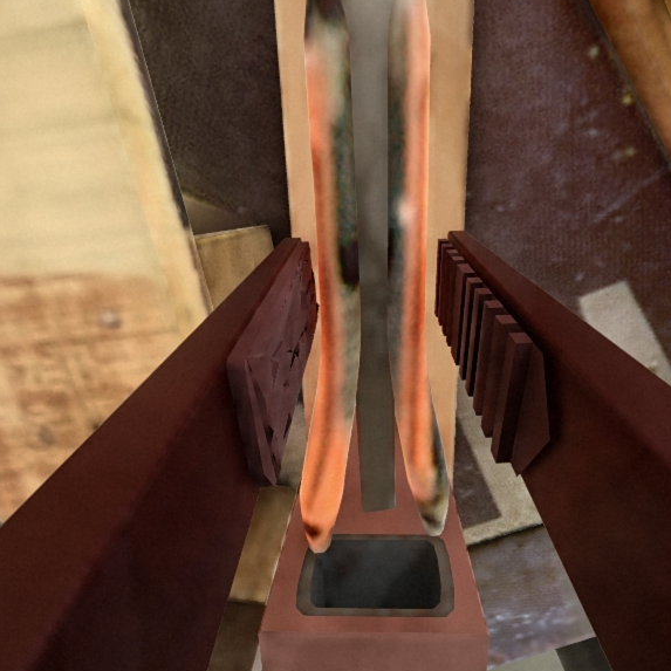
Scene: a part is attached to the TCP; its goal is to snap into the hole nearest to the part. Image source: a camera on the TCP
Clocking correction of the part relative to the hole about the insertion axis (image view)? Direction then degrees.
CW 7 deg
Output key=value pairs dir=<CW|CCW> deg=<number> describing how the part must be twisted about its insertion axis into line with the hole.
dir=CW deg=7
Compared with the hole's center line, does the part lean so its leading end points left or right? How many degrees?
0°
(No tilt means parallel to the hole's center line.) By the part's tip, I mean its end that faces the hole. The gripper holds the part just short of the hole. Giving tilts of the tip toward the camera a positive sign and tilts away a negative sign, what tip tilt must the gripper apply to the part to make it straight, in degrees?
+5°
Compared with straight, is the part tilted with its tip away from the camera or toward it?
It's tilted with its tip away from the camera.
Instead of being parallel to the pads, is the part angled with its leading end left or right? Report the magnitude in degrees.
1° left
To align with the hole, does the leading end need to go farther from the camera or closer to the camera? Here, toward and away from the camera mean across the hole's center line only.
Farther
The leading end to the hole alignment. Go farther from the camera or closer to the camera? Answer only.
Farther
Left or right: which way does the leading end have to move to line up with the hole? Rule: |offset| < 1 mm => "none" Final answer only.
none
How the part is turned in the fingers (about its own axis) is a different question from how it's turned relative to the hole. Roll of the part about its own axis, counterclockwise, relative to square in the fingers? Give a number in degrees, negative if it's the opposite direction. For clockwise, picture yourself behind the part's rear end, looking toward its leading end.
5
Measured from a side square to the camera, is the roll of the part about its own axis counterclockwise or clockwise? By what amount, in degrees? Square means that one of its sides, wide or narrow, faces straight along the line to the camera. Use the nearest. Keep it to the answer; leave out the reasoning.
6° counterclockwise
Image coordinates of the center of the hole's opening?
[376, 570]
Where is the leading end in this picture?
[375, 509]
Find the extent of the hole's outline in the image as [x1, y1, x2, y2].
[306, 539, 446, 609]
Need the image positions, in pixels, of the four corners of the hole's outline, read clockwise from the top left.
[318, 539], [434, 540], [446, 609], [306, 607]
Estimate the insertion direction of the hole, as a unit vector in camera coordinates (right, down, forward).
[0.01, 0.98, 0.21]
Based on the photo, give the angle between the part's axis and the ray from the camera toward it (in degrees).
35
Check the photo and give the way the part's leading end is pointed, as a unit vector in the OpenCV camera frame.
[0.02, 0.96, 0.29]
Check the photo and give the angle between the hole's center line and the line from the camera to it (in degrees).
33
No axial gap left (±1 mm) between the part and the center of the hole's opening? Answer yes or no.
No
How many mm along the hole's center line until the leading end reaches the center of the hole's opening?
29.3 mm
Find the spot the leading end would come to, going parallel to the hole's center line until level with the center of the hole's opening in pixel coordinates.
[376, 585]
